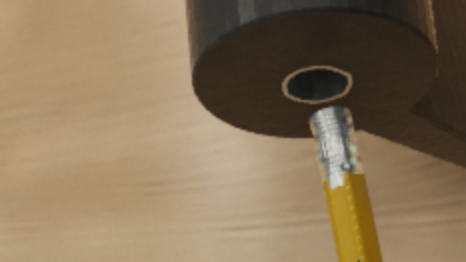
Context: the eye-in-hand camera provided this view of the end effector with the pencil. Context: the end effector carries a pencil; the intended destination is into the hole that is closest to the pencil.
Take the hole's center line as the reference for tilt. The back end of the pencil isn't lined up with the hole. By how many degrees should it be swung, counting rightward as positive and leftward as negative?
-5°
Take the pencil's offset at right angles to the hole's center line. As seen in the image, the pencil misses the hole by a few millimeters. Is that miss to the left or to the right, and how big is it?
To the right, 1.7 mm
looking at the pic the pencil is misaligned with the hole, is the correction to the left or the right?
to the left
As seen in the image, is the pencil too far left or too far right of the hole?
Too far right
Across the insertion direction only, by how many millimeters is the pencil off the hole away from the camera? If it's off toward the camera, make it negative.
-5.6 mm
